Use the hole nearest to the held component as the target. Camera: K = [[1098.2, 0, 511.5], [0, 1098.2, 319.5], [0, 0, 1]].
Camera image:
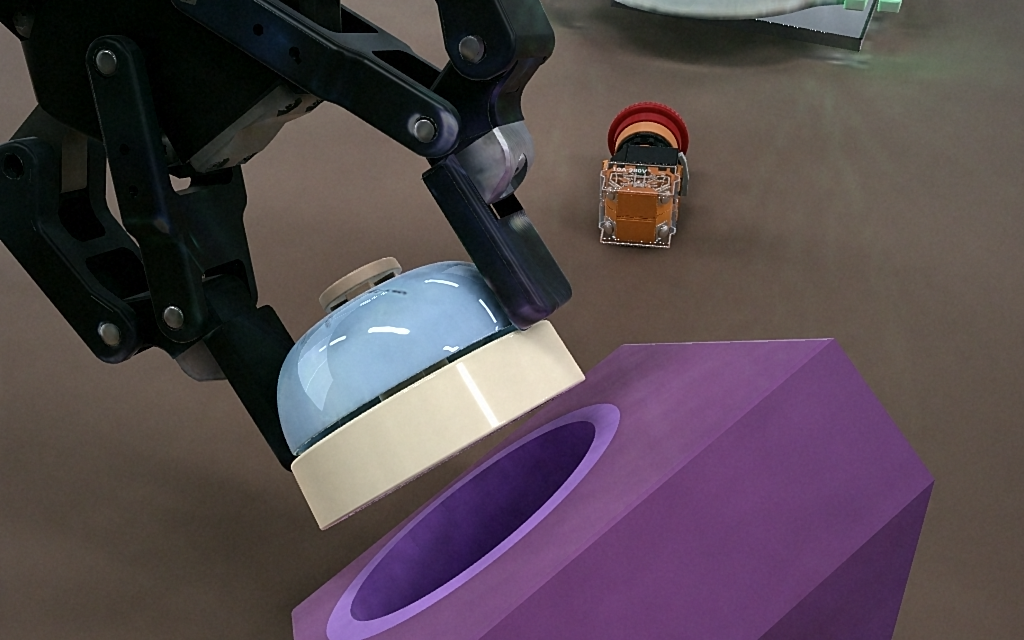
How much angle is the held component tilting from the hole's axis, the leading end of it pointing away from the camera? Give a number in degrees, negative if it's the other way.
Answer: -10
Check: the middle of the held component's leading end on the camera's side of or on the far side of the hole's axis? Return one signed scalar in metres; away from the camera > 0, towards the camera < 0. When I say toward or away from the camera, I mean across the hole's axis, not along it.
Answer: -0.0023
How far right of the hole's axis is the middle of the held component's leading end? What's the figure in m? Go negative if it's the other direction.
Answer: 0.0054
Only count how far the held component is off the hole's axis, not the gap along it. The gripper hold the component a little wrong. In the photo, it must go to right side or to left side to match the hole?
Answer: Left side
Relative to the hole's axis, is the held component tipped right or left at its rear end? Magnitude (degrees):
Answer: 8° right
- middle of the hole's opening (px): (472, 515)
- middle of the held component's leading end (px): (455, 454)
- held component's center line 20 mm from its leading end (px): (411, 375)
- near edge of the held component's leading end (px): (460, 449)
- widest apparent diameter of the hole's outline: 307 px
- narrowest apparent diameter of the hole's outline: 69 px
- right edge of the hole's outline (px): (590, 422)
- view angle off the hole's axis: 77°
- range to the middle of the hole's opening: 25.0 cm
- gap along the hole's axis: 0.0137 m
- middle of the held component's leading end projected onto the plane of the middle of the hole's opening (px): (492, 502)
